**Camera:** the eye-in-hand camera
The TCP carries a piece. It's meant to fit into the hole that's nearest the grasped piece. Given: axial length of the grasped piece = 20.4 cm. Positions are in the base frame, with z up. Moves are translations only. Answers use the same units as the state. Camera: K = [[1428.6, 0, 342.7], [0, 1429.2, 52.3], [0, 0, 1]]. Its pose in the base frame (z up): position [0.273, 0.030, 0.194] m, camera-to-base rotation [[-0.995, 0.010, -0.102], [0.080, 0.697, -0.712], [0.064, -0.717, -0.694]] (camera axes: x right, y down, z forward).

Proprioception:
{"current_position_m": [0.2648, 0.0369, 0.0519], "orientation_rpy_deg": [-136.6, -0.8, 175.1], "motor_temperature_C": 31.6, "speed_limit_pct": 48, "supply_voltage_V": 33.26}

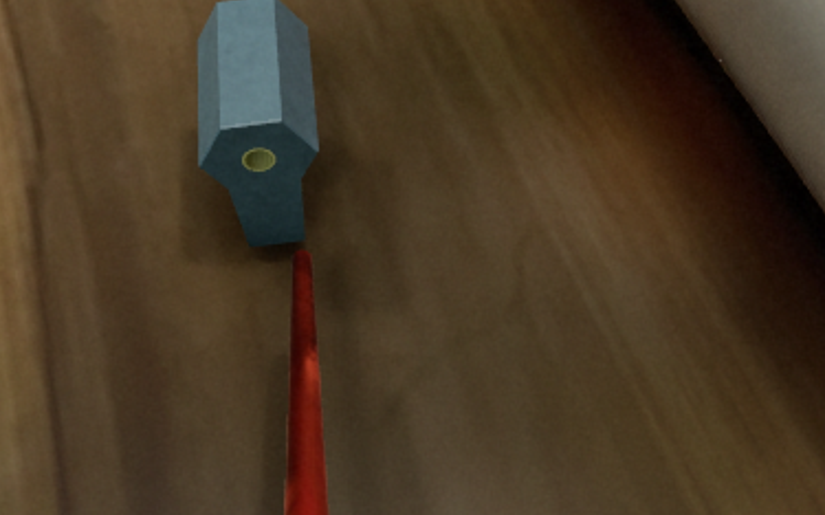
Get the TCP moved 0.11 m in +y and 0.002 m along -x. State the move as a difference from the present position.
[-0.0020, 0.1100, 0.0000]
